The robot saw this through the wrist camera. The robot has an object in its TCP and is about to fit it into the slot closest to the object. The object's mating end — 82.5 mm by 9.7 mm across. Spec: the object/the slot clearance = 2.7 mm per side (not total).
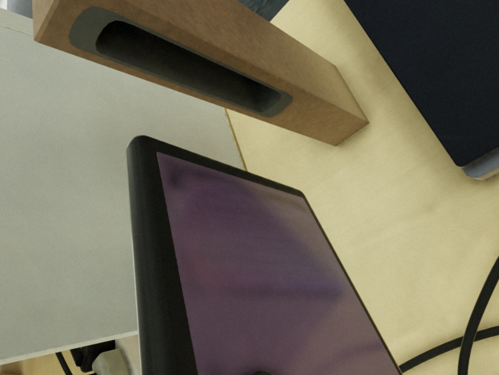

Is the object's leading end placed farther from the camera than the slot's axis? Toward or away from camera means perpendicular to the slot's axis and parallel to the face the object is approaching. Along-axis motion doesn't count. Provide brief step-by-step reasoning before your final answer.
Leading end at (226, 171), slot at (206, 76)
Gap along the axis ≈ 35.9 mm
Pushed straight in, it lands at (204, 102)
Its miss has a component of 24.4 px farther from the camera
Scale that way ≈ 1.56 px/mm
Offset = 24.4 / 1.56 = 15.6 mm
Answer: Yes
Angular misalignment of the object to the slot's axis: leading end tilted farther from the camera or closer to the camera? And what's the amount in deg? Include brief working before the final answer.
If it were straight, the object would be seen about 63° from end-on
It's seen about 46° from end-on
Its back end leans 63 - 46 = 17° closer to the camera, so its leading end points farther from the camera
Answer: Farther, 17°
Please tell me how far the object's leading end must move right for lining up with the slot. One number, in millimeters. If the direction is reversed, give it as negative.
4.4
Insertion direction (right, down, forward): [-0.31, -0.82, 0.47]
